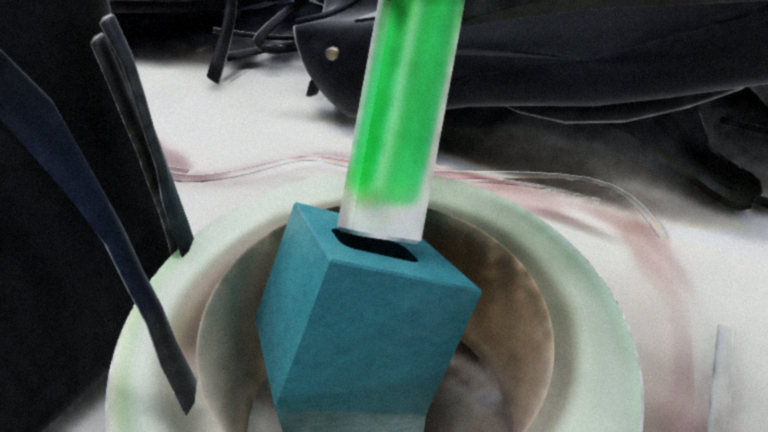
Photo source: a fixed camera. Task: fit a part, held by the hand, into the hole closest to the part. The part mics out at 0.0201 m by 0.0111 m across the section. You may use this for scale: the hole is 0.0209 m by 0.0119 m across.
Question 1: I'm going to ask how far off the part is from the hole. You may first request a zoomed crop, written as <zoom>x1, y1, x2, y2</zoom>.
<zoom>250, 0, 580, 330</zoom>
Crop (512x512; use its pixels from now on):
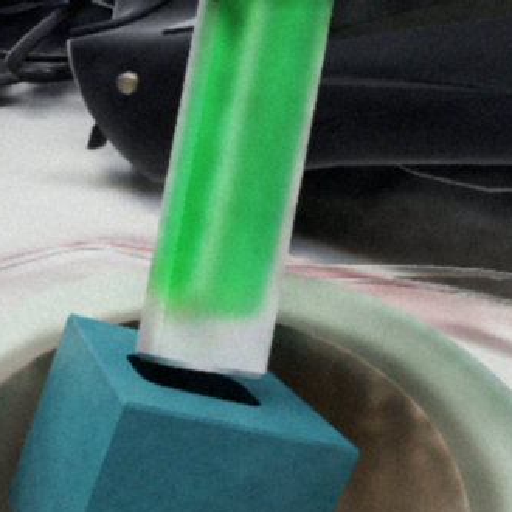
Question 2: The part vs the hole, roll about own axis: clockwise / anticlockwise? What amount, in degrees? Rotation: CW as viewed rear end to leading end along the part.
11° anticlockwise
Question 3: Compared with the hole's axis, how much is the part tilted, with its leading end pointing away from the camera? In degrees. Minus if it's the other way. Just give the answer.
-12
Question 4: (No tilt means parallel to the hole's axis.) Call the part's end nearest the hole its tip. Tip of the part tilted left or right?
Right
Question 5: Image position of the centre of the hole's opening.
(194, 380)
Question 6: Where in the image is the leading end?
(200, 368)
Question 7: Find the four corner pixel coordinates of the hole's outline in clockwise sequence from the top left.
(121, 351), (236, 378), (267, 409), (143, 382)
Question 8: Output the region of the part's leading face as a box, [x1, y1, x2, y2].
[134, 357, 264, 380]
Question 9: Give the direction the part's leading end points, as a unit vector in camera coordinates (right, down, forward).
[-0.18, 0.98, 0.00]
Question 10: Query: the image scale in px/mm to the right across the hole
6.6
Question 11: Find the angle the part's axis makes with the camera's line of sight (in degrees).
87
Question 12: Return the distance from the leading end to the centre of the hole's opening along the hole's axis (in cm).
0.2
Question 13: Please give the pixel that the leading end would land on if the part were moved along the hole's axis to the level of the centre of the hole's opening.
(196, 379)
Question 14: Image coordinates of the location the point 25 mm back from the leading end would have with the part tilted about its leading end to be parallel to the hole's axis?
(261, 213)
